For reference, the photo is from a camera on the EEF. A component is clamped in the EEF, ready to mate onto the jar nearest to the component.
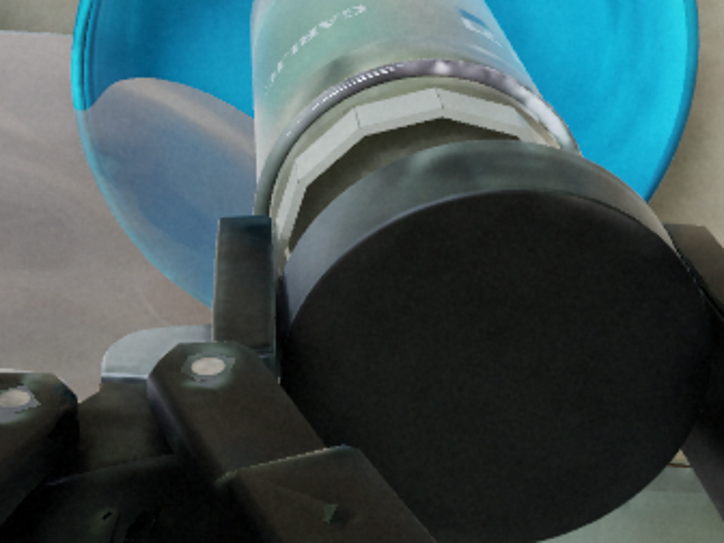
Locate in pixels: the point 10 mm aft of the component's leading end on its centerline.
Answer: [491, 371]
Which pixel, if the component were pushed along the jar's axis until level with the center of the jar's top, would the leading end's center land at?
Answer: [444, 232]
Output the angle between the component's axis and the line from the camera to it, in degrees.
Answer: 34
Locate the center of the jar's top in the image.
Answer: [431, 252]
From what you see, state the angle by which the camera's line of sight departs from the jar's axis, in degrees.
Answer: 30
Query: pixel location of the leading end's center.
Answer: [475, 324]
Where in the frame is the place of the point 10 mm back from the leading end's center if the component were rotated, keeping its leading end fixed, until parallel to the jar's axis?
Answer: [491, 371]
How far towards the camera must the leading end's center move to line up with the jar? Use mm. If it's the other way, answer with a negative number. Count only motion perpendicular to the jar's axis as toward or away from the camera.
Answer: -3
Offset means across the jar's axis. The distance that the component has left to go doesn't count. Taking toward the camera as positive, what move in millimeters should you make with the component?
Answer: -3 mm
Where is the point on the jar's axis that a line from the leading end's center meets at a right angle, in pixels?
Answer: [460, 347]
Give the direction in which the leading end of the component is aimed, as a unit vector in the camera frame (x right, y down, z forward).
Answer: [-0.01, -0.43, 0.90]
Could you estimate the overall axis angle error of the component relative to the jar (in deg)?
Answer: 0
